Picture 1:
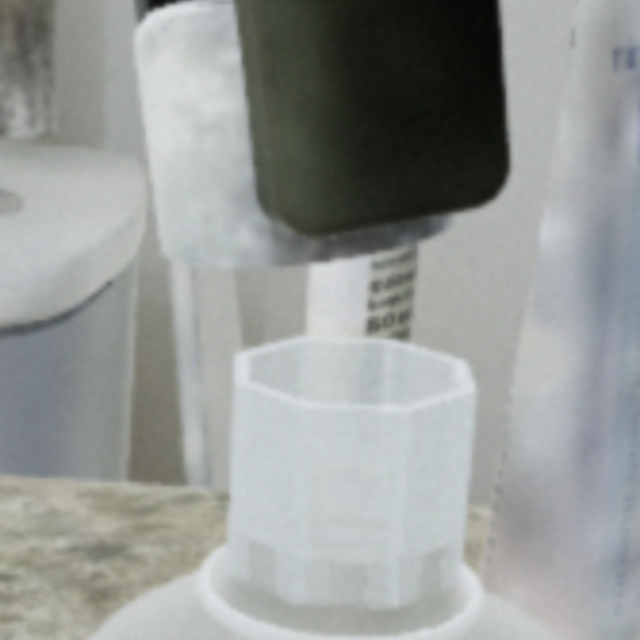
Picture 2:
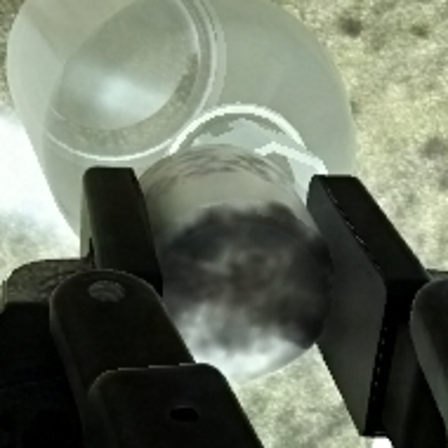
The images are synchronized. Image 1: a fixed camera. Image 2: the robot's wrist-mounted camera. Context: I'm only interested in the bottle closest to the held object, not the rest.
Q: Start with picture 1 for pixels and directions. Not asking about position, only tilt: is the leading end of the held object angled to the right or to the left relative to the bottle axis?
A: Right

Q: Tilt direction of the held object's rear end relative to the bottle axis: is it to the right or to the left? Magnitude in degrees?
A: 9° left

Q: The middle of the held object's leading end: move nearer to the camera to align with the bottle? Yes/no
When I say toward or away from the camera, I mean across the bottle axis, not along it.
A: Yes

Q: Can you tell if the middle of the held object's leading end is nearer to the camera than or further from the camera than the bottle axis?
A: Further

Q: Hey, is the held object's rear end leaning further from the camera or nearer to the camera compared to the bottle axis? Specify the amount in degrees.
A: 1° further

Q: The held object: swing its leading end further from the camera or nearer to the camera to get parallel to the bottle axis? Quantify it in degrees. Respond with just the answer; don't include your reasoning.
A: 1° further

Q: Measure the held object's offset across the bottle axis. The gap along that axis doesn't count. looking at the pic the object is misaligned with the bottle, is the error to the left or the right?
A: to the left

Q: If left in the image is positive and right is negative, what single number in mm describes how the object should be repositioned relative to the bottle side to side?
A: -5 mm

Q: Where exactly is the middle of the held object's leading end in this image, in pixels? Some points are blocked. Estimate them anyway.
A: (308, 231)

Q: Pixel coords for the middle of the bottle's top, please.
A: (352, 369)

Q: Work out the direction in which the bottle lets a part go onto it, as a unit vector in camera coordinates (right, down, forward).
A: [-0.03, 0.94, 0.35]

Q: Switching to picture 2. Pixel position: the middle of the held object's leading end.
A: (210, 230)

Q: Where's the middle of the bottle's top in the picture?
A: (270, 212)

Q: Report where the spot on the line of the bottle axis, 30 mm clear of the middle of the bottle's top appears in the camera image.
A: (334, 272)

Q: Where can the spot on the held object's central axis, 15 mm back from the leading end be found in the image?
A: (227, 275)

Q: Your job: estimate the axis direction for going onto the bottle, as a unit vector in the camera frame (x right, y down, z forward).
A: [-0.06, -0.22, 0.97]

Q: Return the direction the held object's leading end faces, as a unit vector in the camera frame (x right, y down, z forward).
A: [0.01, -0.35, 0.94]

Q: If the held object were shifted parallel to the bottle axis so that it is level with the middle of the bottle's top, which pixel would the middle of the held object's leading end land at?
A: (195, 212)

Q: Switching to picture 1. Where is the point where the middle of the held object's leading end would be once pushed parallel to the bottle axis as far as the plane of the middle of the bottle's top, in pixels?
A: (302, 332)

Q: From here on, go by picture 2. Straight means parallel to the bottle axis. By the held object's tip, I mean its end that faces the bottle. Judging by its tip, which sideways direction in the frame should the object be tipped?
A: Left
